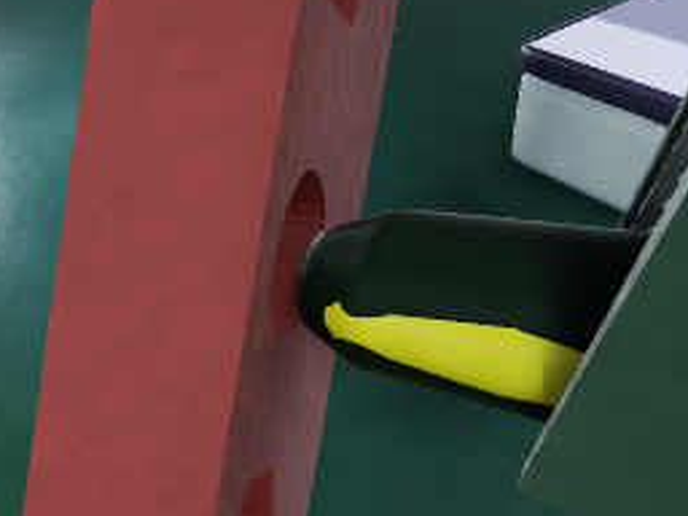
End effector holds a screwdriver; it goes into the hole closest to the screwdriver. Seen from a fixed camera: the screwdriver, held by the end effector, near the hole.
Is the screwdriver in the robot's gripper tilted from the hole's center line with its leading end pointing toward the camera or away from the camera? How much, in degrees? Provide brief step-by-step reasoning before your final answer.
If it were straight, the screwdriver would be seen about 78° from end-on
It's seen about 72° from end-on
Its rear end leans 78 - 72 = 6° toward the camera, so its leading end points away from the camera
Final answer: Away, 6°
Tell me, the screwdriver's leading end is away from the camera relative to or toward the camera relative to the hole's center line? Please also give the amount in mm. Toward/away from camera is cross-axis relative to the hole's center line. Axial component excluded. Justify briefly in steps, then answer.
Leading end at (305, 275), hole at (299, 257)
Gap along the axis ≈ 1.1 mm
Pushed straight in, it lands at (298, 274)
Its miss has a component of 2.3 px away from the camera
Scale that way ≈ 1.66 px/mm
Offset = 2.3 / 1.66 = 1.4 mm
Final answer: Away, 1.4 mm
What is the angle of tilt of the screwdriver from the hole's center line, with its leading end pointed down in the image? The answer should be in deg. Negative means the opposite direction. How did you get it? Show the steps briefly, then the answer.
Leading end at (305, 275)
30 mm back along its center line: (552, 323)
If it were straight, that would be at (557, 309)
The difference has a component of 14.0 px down in the image
At about 7.99 px/mm, that's 14.0 / 7.99 = 1.8 mm
Its rear end leans asin(1.8 / 30) = 3° that way, so its leading end points up in the image
Final answer: -3
